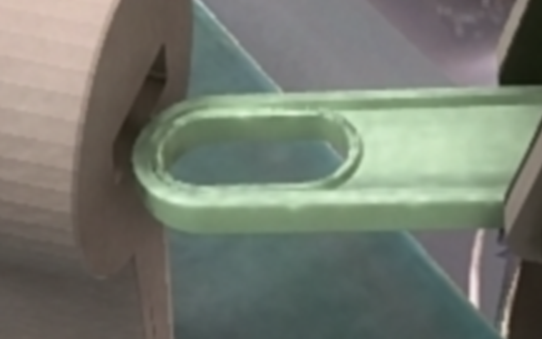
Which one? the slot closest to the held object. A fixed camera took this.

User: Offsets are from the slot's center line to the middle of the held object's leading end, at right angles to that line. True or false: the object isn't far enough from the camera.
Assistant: True
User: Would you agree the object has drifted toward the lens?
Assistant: Yes
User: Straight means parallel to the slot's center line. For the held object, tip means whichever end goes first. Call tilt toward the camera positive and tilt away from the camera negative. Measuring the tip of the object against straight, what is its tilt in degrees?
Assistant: +2°
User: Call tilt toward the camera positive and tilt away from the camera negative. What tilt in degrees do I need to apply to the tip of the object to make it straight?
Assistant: -2°
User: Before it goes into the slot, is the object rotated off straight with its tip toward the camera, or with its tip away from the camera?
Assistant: It's rotated with its tip toward the camera.
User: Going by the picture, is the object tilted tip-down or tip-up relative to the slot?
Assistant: tip-down
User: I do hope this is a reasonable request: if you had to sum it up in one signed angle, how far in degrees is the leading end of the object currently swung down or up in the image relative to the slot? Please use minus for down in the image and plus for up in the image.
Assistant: -12°
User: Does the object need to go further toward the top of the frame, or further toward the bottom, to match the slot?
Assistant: Further toward the top
